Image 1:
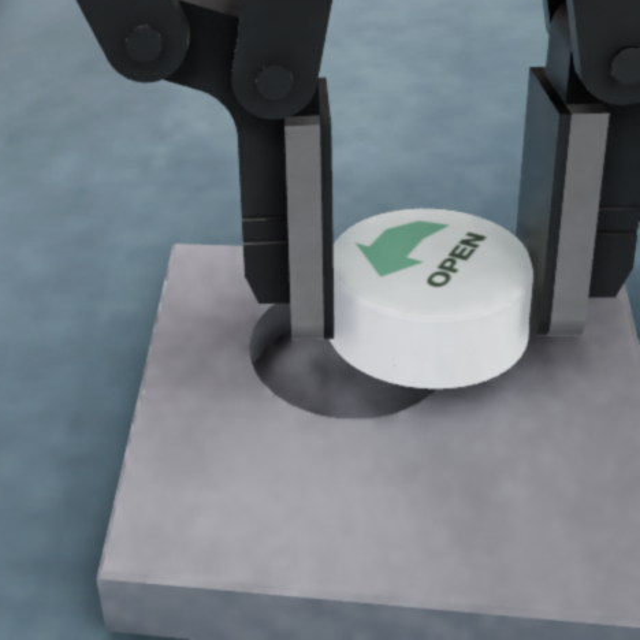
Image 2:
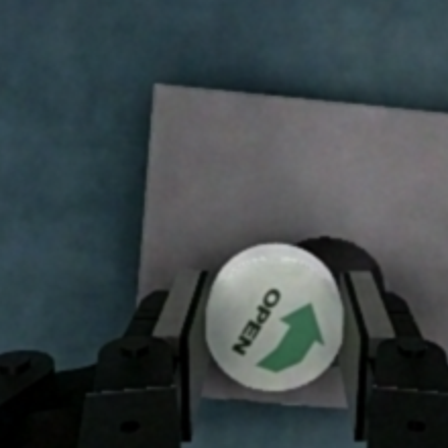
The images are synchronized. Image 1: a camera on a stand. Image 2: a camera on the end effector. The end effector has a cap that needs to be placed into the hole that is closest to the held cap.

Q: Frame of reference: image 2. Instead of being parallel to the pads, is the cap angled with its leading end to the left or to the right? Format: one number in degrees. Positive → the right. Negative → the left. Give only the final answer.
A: 0
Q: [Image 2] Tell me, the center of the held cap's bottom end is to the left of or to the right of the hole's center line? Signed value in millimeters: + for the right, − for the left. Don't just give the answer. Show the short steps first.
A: Leading end at [274, 307], hole at [324, 302]
Gap along the axis ≈ 3.7 mm
Pushed straight in, it lands at [274, 304]
Its miss has a component of 49.9 px to the left
Scale that way ≈ 4.01 px/mm
Offset = 49.9 / 4.01 = 12.4 mm
Answer: -12.4
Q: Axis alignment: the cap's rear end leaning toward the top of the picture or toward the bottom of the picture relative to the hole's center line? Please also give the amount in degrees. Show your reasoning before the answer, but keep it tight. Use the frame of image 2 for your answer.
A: Leading end at [274, 307]
10 mm back along its center line: [274, 320]
If it were straight, that would be at [274, 316]
The difference has a component of 4.4 px toward the bottom of the picture
At about 4.31 px/mm, that's 4.4 / 4.31 = 1.0 mm
Its rear end leans asin(1.0 / 10) = 6° that way, so its leading end points toward the top of the picture
Answer: 6° down
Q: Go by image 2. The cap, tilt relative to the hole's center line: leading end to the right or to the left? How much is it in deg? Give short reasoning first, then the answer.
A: Leading end at [274, 307]
10 mm back along its center line: [274, 320]
If it were straight, that would be at [274, 316]
The difference has a component of 0.2 px to the right
At about 4.37 px/mm, that's 0.2 / 4.37 = 0.0 mm
Its rear end leans asin(0.0 / 10) = 0° that way
Answer: 0°
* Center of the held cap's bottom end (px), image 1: [425, 327]
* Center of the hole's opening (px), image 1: [348, 346]
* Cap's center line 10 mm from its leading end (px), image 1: [428, 277]
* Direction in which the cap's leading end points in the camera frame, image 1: [0.10, 0.84, 0.53]
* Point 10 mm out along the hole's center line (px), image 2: [327, 311]
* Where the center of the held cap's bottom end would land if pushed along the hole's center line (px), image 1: [424, 343]
